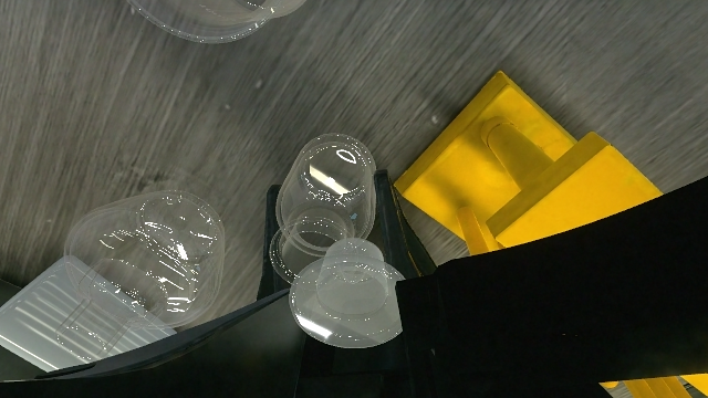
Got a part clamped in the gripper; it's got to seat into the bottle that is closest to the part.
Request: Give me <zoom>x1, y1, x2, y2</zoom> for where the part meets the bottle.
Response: <zoom>240, 138, 500, 398</zoom>
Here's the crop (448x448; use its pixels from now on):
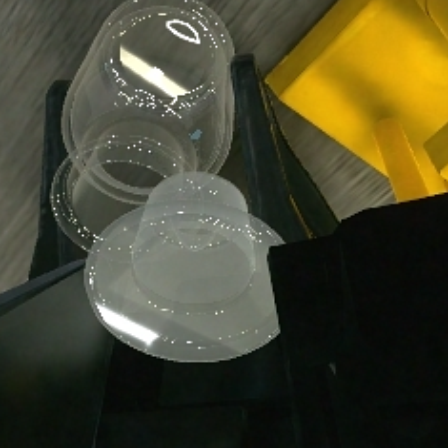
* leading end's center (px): [196, 212]
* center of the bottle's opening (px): [125, 208]
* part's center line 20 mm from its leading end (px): [191, 284]
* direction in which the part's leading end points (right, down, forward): [0.05, -0.50, 0.86]
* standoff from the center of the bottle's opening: 2 mm
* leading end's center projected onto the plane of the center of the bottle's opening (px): [197, 207]
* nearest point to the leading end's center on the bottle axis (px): [124, 213]
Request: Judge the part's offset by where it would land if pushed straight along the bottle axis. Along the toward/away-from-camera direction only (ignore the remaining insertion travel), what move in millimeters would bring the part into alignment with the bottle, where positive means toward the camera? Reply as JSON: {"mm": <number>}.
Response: {"mm": -4}
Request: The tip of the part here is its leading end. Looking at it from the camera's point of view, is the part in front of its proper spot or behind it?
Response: front
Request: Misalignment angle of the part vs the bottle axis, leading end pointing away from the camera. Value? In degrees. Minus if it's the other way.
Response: -1
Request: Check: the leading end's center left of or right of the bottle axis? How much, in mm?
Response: right, 15 mm
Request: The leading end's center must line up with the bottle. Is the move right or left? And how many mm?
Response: left, 15 mm
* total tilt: 1°
